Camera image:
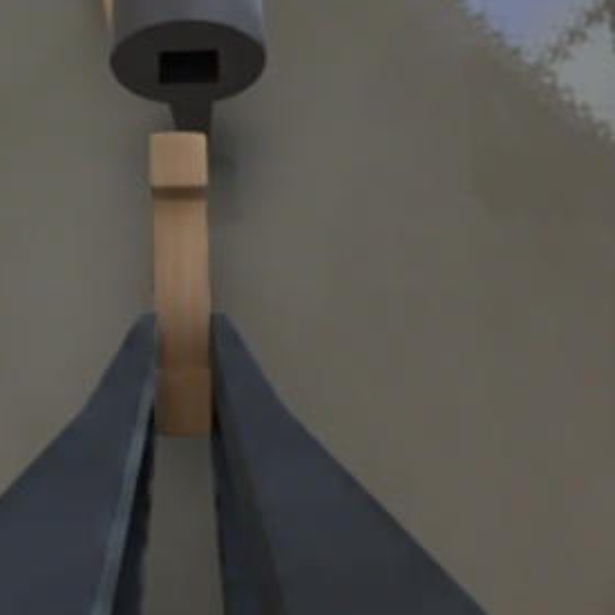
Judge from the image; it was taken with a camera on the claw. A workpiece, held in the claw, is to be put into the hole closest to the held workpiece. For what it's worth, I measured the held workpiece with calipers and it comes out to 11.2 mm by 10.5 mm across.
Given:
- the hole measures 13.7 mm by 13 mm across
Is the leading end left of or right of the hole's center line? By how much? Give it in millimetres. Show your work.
Leading end at (177, 133), hole at (188, 67)
Gap along the axis ≈ 15.8 mm
Pushed straight in, it lands at (176, 68)
Its miss has a component of 11.2 px left
Scale that way ≈ 4.54 px/mm
Offset = 11.2 / 4.54 = 2.5 mm
So: 2.5 mm left
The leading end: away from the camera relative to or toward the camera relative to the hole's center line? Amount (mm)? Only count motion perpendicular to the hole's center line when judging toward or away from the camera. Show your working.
Leading end at (177, 133), hole at (188, 67)
Gap along the axis ≈ 15.8 mm
Pushed straight in, it lands at (176, 68)
Its miss has a component of 0.4 px away from the camera
Scale that way ≈ 2.49 px/mm
Offset = 0.4 / 2.49 = 0.2 mm
So: 0.2 mm away
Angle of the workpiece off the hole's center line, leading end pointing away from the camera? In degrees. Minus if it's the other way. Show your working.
If it were straight, the workpiece would be seen about 64° from end-on
It's seen about 78° from end-on
Its back end leans 78 - 64 = 14° away from the camera, so its leading end points toward the camera
So: -14
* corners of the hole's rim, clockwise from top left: (154, 52), (219, 49), (219, 81), (159, 84)
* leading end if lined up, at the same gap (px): (189, 132)
